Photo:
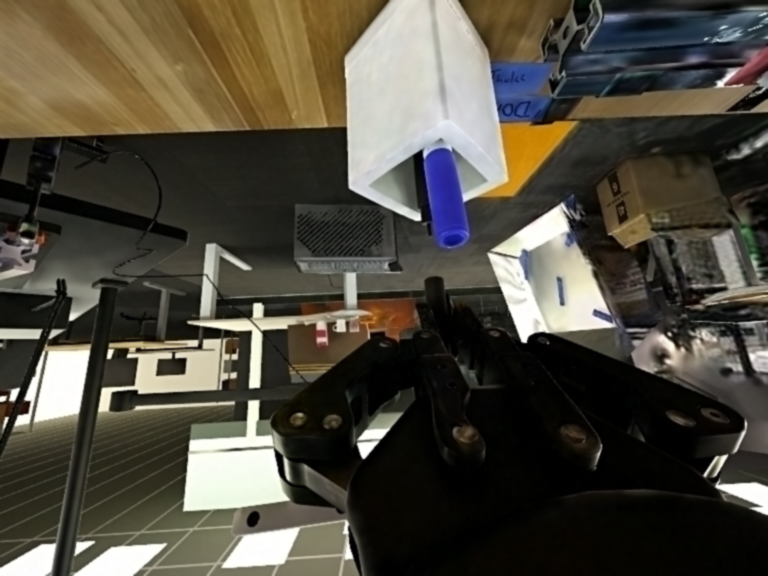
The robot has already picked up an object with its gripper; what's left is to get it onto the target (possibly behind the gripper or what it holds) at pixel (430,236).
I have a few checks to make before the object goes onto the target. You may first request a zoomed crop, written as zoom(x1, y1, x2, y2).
zoom(360, 230, 490, 360)
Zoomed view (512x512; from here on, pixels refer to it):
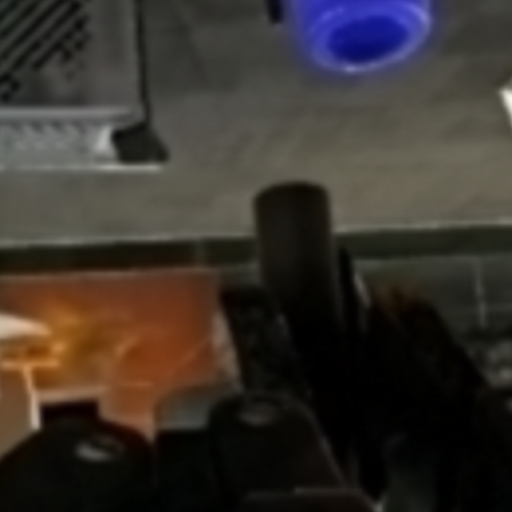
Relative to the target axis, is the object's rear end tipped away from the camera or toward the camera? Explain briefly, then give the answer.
If it were straight, the object would be seen about 76° from end-on
It's seen about 66° from end-on
Its rear end leans 76 - 66 = 10° toward the camera, so its leading end points away from the camera
Answer: Toward
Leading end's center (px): (290,197)
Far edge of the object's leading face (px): (292,212)
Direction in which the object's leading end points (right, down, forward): [-0.02, -0.92, 0.39]
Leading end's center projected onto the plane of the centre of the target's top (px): (275,25)
